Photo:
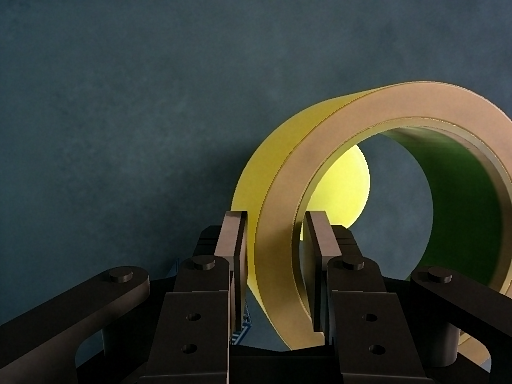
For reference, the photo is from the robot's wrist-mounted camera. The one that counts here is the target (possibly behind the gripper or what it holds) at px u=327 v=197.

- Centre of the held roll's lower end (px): (352, 218)
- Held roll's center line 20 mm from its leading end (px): (372, 226)
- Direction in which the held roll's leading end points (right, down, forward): [-0.20, -0.11, 0.97]
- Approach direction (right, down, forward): [-0.16, -0.25, 0.96]
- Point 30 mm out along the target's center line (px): (347, 215)
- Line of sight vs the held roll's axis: 25°
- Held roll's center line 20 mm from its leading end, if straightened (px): (370, 233)
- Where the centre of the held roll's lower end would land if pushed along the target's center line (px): (327, 196)
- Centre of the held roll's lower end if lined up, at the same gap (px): (351, 219)

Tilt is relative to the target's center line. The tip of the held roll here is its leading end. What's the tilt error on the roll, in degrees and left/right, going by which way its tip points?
3° left

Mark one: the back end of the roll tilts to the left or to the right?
right

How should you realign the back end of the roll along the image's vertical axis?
Tilt it down

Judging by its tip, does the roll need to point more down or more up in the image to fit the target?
up
